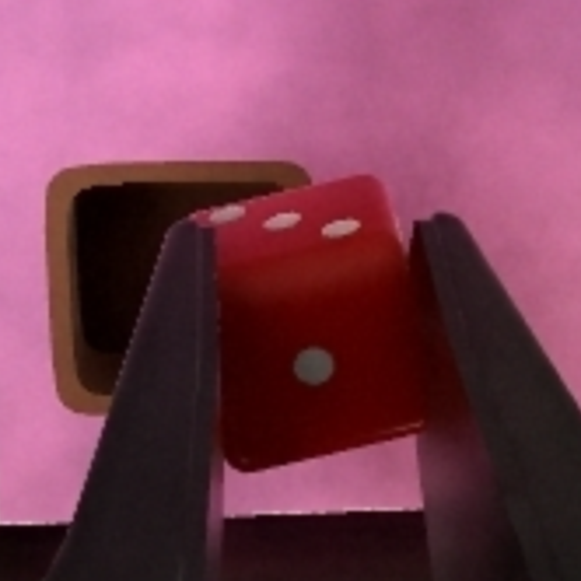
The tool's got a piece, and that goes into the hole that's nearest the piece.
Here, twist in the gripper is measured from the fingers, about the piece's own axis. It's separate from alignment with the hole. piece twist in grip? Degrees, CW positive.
-12°
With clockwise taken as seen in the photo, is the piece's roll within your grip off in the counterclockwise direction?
Yes
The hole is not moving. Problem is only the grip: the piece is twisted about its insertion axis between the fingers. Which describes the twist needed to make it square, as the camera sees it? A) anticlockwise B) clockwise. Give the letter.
B
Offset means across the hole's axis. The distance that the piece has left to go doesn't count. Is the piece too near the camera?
Yes
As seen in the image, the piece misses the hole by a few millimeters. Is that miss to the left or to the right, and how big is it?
To the right, 8.8 mm
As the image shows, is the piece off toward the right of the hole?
Yes
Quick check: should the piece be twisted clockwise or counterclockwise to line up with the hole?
clockwise
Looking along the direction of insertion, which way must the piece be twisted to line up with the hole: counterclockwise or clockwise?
clockwise
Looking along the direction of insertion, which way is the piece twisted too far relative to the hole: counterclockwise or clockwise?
counterclockwise
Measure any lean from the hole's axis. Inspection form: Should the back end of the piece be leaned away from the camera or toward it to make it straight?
The back end should be leaned 3° toward the camera.
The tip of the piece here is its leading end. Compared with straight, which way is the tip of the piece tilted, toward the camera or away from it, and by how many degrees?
Toward the camera, 3°
